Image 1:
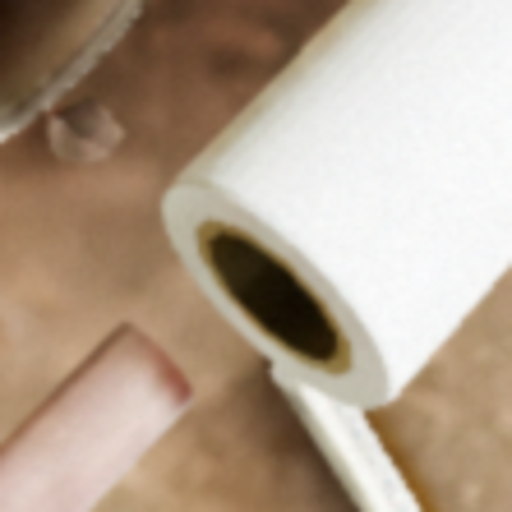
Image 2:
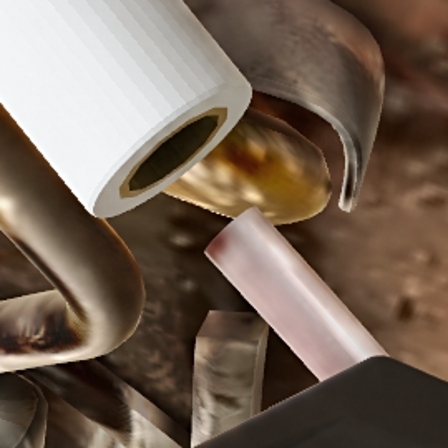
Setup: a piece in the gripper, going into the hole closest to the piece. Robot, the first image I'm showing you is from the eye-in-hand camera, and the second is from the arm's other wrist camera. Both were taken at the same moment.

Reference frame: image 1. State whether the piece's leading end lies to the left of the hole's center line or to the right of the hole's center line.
left
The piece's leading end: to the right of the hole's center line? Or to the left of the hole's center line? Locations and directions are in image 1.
left
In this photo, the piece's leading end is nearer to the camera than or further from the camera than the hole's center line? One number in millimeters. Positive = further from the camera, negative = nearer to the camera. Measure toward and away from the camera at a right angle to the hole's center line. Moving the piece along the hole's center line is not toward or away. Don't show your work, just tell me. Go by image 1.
0
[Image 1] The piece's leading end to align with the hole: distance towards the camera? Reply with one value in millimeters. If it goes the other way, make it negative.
0
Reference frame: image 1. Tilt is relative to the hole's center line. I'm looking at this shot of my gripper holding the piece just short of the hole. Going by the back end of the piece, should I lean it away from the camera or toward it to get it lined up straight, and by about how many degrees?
Toward the camera, 3°
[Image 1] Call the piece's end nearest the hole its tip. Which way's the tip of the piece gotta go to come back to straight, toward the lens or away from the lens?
Away
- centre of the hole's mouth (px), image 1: (272, 297)
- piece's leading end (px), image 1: (156, 361)
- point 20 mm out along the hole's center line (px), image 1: (96, 489)
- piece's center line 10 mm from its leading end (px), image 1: (61, 457)
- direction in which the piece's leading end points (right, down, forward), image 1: [0.71, -0.60, 0.37]
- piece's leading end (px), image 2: (229, 229)
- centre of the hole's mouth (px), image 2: (173, 153)
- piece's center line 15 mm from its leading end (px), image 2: (317, 327)
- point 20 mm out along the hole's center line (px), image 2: (285, 292)
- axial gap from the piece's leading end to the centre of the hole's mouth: 10 mm
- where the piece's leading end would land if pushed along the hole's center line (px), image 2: (174, 161)
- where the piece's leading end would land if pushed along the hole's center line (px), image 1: (244, 268)
